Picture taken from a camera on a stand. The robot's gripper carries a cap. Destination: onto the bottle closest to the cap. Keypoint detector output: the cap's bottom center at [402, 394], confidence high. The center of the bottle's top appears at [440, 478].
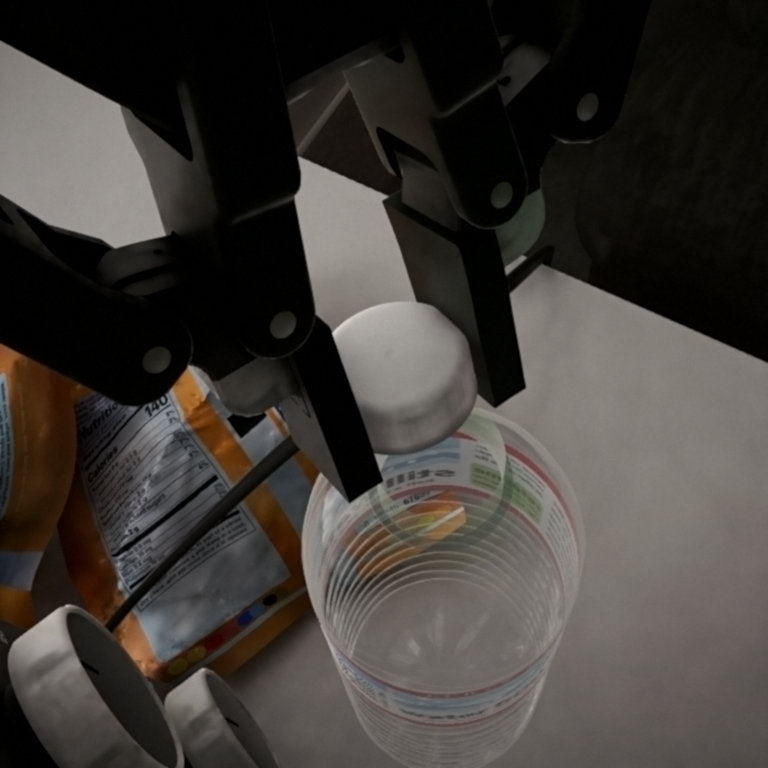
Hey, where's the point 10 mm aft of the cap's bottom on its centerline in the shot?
[392, 357]
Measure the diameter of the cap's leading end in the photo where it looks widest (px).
150 px
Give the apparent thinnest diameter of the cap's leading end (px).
113 px
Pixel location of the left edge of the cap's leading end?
[328, 405]
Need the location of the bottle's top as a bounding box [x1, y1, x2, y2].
[367, 413, 513, 548]
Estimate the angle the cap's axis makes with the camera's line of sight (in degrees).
41°
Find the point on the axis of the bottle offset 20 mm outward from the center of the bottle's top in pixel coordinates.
[438, 434]
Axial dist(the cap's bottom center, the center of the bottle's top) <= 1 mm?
no
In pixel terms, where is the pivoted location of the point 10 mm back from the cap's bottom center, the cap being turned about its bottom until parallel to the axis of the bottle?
[399, 368]
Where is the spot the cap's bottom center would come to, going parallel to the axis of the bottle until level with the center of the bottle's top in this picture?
[406, 434]
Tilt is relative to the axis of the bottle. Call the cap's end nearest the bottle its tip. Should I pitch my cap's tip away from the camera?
Yes.
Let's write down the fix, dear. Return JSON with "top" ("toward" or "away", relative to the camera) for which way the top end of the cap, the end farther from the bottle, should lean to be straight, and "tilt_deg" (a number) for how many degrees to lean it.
{"top": "toward", "tilt_deg": 13}
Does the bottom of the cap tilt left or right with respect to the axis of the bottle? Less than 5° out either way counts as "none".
right
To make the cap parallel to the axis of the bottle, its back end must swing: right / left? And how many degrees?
right, 7°
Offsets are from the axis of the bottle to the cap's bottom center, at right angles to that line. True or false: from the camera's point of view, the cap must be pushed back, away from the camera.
False
